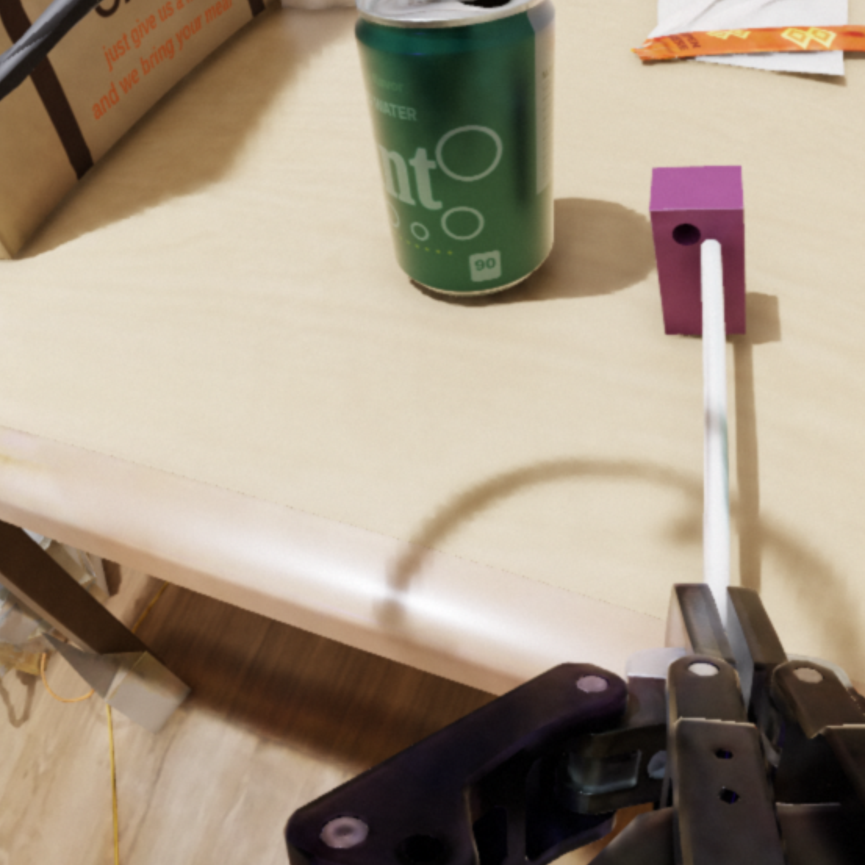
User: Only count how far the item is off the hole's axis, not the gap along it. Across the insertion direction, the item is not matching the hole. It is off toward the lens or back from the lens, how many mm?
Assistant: Back from the lens, 3.2 mm.
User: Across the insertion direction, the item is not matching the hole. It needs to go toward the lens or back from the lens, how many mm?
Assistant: Toward the lens, 3.2 mm.
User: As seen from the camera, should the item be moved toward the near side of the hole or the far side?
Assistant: near
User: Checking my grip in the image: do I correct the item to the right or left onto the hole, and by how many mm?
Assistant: Left, 7.1 mm
